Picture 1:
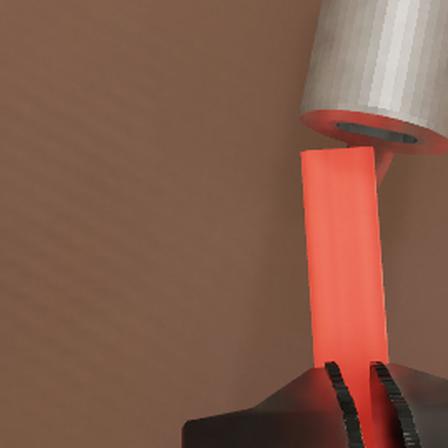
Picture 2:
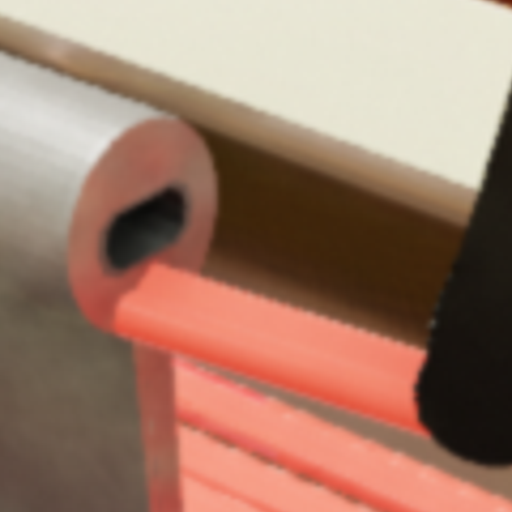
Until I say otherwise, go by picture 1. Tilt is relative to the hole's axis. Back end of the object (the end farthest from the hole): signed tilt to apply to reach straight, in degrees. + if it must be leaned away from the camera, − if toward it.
-8°
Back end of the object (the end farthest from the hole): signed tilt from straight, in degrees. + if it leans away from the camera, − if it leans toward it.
8°
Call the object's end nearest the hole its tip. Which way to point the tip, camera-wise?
Away from the camera.
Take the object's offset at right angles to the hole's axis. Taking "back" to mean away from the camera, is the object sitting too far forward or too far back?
too far back
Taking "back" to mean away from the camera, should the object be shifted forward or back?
forward
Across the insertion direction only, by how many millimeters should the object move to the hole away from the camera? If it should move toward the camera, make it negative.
-2.9 mm
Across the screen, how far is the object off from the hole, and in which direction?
3.2 mm to the left
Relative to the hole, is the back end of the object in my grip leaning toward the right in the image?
Yes
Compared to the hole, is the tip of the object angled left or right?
Left.
